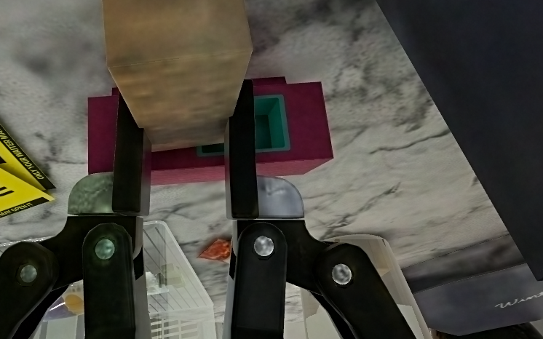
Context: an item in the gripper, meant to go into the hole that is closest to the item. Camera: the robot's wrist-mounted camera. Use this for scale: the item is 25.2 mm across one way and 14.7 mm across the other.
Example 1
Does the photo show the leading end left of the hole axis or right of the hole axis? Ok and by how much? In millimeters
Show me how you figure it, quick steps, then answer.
Leading end at (185, 126), hole at (241, 124)
Gap along the axis ≈ 0.5 mm
Pushed straight in, it lands at (185, 127)
Its miss has a component of 55.6 px left
Scale that way ≈ 2.91 px/mm
Offset = 55.6 / 2.91 = 19.1 mm
Answer: Left, 19.1 mm
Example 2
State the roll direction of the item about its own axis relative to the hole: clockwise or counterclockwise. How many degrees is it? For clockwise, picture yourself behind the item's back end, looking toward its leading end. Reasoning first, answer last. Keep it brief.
Across its leading end, its midline runs from (148, 131) to (221, 122)
Matched to the hole, that would run from (148, 129) to (222, 124)
So it's rolled about 3° counterclockwise
Answer: Counterclockwise, 3°
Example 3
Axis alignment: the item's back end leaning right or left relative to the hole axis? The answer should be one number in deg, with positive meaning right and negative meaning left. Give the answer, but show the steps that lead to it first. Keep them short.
Leading end at (185, 126)
50 mm back along its center line: (180, 73)
If it were straight, that would be at (182, 75)
The difference has a component of 1.7 px left
At about 4.33 px/mm, that's 1.7 / 4.33 = 0.4 mm
Its back end leans asin(0.4 / 50) = 0° that way
Answer: 0
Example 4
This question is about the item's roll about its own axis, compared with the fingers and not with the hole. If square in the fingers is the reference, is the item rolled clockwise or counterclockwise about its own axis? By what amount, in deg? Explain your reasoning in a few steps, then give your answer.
Across its leading end, its midline runs from (148, 131) to (221, 122)
Square in the fingers, that would run from (148, 126) to (222, 126)
So it's rolled about 8° counterclockwise
Answer: Counterclockwise, 8°
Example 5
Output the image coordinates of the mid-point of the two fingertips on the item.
(186, 88)
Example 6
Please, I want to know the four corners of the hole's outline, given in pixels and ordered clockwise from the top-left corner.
(198, 103), (278, 97), (285, 147), (202, 153)
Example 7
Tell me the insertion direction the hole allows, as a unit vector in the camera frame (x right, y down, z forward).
[-0.01, 0.28, 0.96]
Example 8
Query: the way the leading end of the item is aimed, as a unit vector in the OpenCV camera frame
[0.00, 0.29, 0.96]
